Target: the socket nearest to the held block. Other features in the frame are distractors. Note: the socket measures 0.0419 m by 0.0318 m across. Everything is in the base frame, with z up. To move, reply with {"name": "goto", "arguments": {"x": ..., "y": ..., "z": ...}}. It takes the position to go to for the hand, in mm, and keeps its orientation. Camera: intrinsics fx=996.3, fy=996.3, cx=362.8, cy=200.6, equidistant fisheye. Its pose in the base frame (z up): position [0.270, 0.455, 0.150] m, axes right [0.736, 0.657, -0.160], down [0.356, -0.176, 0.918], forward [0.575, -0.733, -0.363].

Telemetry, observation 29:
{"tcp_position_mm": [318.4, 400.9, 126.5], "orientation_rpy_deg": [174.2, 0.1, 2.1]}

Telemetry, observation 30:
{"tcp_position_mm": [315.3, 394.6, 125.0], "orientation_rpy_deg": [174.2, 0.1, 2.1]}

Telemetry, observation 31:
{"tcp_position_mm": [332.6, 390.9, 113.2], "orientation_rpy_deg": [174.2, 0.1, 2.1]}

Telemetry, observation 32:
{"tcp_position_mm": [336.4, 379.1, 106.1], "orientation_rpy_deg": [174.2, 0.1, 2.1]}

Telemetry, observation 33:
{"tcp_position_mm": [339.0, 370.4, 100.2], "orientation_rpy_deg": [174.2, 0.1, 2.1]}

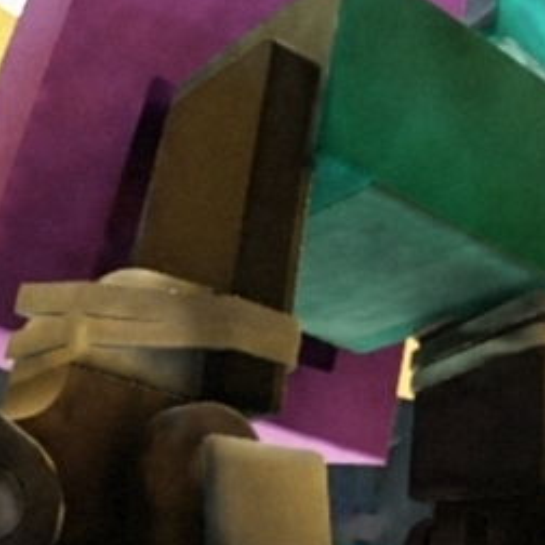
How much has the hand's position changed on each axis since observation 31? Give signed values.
[6.4, -20.5, -13.0]
